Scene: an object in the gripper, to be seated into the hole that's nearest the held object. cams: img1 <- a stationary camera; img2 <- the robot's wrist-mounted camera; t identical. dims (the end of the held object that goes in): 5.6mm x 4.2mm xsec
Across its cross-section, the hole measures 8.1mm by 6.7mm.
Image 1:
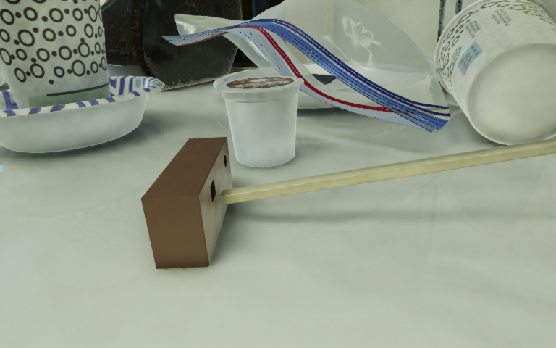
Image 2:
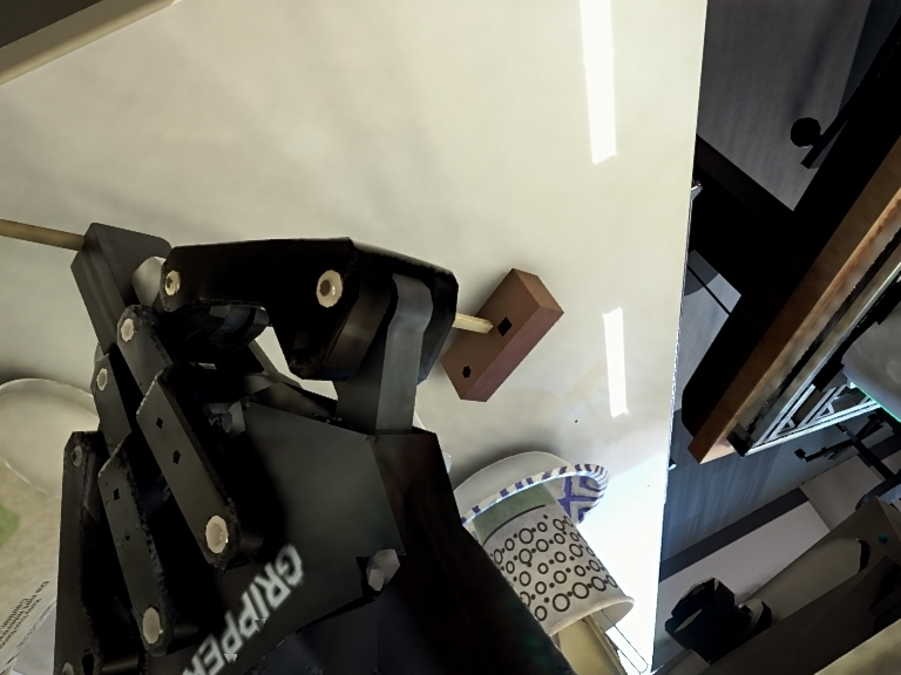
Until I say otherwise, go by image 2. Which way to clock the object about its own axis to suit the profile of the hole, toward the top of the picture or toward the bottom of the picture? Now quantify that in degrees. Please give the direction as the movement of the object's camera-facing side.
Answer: Hard to tell from this view: probably between 21.0° up and 10.0° down. I'd look again from closer, or from another side.
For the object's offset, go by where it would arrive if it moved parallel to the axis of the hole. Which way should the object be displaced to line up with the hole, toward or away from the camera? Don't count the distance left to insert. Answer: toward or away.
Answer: toward
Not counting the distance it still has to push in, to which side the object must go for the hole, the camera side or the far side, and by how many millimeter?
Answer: To the camera side, 9.7 mm.
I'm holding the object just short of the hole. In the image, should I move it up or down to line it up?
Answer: up
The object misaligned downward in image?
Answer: Yes
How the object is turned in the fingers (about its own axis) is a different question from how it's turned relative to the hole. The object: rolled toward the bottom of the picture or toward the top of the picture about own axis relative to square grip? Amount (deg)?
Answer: Can't tell exactly from this view: somewhere between 14.0° up and 17.0° down. A closer look or another angle would help.
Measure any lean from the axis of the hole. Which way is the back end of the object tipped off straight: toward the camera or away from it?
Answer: The back end is tipped toward the camera.
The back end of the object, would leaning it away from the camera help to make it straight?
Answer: Yes
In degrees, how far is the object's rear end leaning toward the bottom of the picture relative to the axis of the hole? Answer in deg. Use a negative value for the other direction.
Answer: 0.4
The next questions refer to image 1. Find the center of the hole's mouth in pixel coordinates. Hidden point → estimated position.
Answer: (213, 190)
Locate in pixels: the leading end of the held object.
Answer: (222, 197)
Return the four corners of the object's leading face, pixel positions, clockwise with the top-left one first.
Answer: (222, 190), (225, 198), (222, 205), (219, 196)
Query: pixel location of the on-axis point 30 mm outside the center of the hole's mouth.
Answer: (290, 186)
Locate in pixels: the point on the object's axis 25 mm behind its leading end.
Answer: (281, 188)
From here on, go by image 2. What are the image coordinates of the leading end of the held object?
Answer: (487, 326)
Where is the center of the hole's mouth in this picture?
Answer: (504, 326)
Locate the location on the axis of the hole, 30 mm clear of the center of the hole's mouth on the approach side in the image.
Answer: (459, 316)
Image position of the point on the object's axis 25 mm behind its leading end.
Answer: (457, 320)
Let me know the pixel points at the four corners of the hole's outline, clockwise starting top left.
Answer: (506, 315), (512, 325), (502, 337), (496, 327)
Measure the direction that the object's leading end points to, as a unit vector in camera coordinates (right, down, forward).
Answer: [0.60, 0.10, 0.80]
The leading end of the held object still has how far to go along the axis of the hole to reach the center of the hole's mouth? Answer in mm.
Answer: 1.8 mm
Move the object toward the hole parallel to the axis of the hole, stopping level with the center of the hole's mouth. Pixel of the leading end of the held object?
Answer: (489, 327)
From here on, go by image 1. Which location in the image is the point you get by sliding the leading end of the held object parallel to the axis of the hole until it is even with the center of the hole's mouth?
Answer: (218, 197)
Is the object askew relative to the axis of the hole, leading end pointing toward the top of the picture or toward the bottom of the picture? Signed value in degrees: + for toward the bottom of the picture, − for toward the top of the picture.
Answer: 6.1
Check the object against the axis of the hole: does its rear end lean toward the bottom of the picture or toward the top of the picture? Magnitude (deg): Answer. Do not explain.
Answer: 6.1° up
